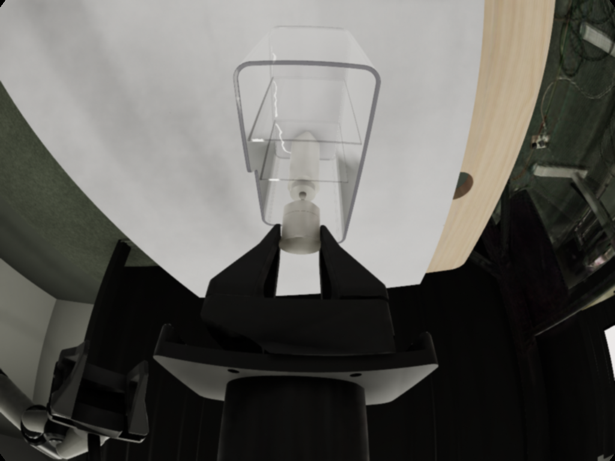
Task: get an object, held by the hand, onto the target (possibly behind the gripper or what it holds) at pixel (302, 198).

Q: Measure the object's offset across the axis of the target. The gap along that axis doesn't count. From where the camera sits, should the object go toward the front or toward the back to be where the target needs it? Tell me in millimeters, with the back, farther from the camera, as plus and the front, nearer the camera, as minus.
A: +9 mm
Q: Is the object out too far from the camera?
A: No
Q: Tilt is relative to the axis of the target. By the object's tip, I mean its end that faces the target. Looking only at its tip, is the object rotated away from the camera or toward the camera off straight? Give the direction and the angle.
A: Toward the camera, 10°
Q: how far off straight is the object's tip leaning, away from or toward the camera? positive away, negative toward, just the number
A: -10°
